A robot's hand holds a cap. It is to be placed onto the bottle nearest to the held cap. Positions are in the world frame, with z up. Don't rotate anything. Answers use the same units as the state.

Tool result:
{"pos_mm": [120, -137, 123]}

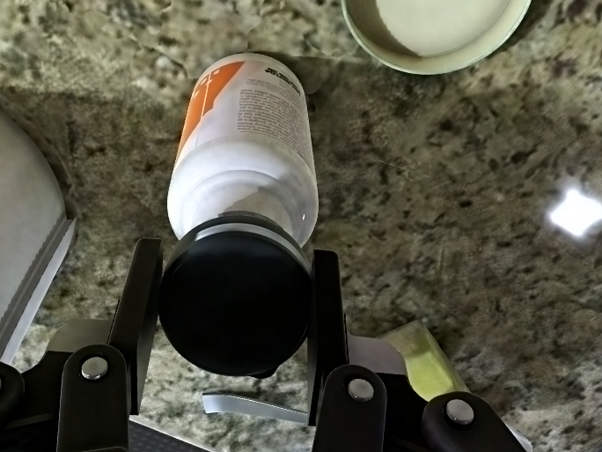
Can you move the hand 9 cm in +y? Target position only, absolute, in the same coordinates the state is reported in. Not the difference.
[120, -47, 123]
